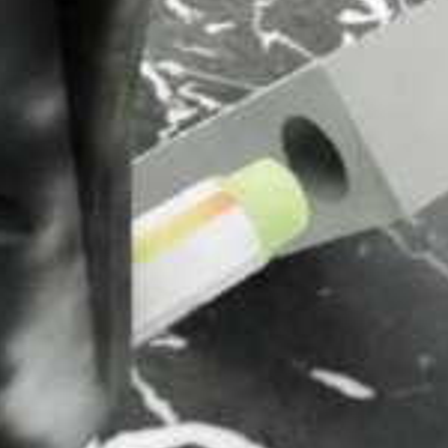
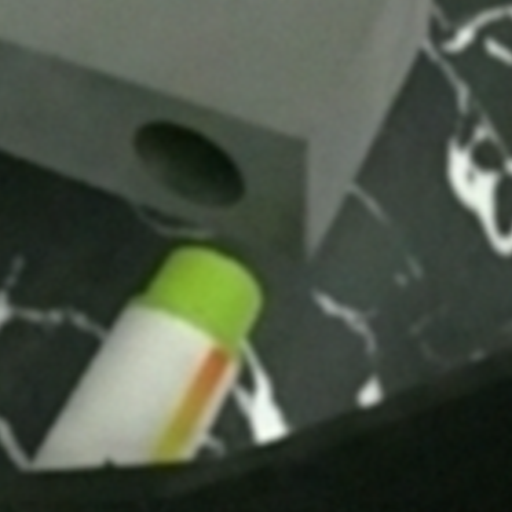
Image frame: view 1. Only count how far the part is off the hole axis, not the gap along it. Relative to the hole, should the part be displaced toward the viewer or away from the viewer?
Away from the viewer
